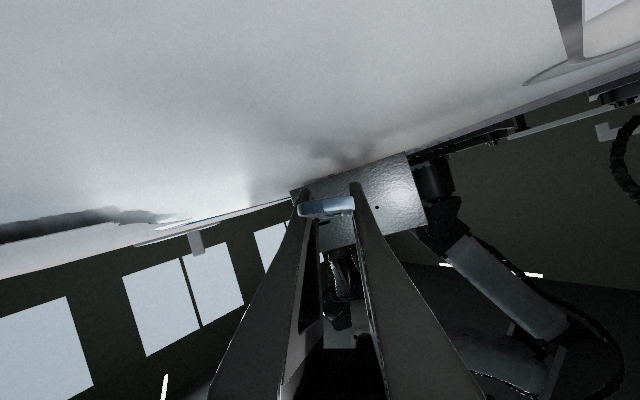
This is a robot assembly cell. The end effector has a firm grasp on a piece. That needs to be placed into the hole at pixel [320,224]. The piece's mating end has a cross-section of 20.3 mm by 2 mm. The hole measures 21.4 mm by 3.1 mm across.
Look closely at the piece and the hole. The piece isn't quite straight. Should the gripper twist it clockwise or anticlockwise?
anticlockwise
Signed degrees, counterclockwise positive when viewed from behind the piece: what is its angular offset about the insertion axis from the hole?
-9
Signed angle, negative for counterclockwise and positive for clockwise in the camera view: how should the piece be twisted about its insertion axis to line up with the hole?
-9°
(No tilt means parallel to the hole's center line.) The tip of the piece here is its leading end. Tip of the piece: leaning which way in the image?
Left
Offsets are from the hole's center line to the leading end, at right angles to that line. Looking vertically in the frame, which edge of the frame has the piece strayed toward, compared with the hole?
The top edge
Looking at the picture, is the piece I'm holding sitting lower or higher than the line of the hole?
higher
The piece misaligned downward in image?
No
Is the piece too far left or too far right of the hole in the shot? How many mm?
Right, 23 mm
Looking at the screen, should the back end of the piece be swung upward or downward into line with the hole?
downward
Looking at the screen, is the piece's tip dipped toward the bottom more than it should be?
Yes
